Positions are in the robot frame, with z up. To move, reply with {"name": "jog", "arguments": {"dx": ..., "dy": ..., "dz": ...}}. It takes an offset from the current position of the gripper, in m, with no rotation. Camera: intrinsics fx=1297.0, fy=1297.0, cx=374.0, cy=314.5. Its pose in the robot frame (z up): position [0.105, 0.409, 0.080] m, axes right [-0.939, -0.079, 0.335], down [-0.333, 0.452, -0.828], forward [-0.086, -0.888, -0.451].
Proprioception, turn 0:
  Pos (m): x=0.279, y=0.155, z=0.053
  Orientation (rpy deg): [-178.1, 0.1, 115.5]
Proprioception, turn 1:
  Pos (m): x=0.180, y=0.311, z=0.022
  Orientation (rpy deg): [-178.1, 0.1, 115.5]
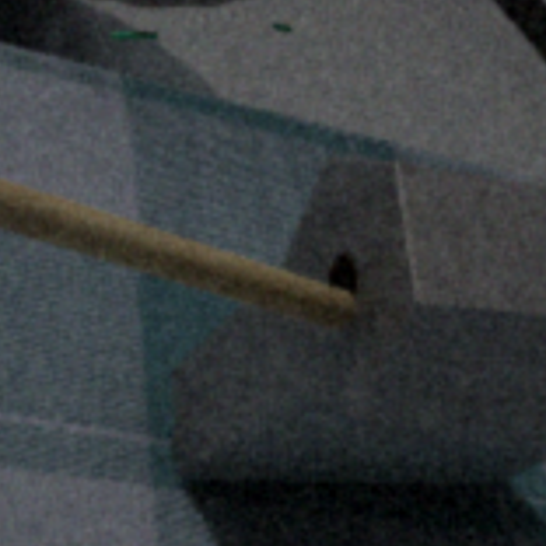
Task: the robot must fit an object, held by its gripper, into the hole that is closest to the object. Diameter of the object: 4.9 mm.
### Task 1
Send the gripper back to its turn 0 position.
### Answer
{"name": "jog", "arguments": {"dx": 0.099, "dy": -0.156, "dz": 0.031}}
